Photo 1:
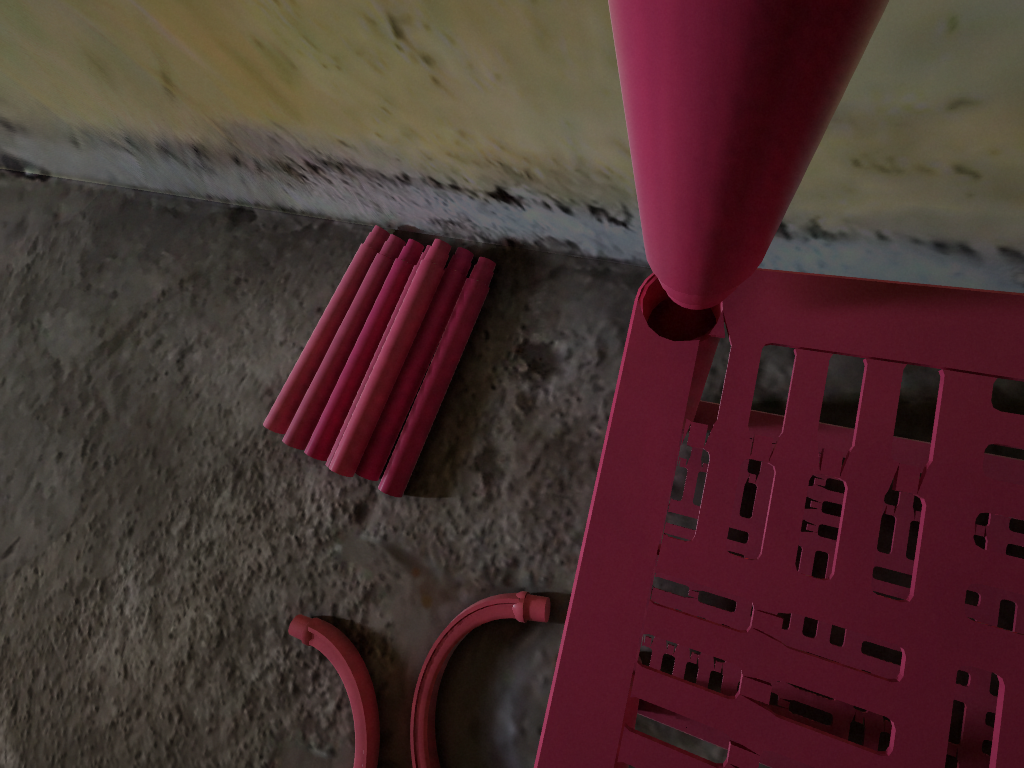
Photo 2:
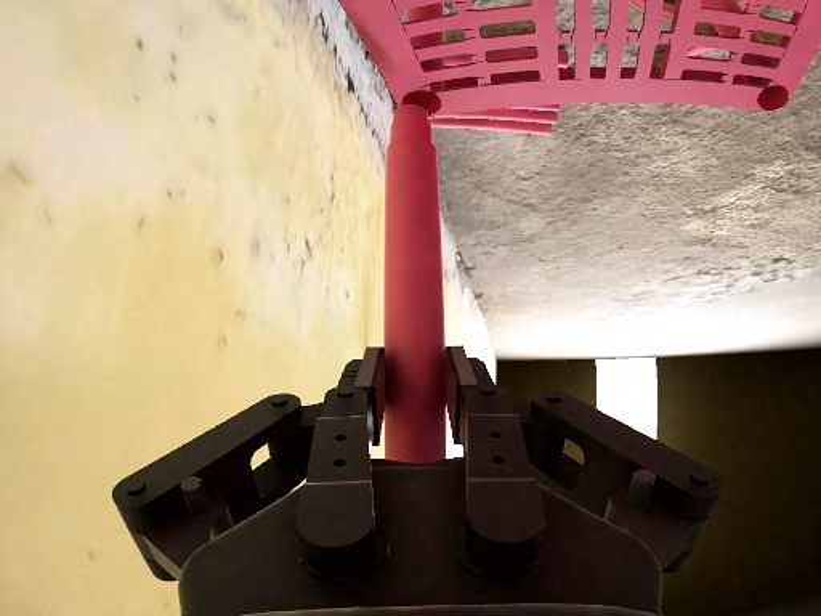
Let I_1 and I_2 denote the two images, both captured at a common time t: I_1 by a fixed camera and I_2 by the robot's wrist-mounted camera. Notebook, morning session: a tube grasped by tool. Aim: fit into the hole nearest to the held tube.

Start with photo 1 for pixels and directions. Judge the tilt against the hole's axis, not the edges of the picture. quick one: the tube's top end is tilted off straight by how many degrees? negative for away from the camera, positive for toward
+4°
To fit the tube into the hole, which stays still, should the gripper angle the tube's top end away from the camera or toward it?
Angle the top end 4 degrees away from the camera.
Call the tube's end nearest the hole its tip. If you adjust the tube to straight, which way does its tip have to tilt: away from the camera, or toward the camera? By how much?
Toward the camera, 4 degrees
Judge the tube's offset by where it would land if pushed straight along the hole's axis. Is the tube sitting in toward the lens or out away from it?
out
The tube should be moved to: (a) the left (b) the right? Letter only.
a
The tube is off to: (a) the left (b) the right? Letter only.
b
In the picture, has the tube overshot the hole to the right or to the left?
It has overshot to the right.
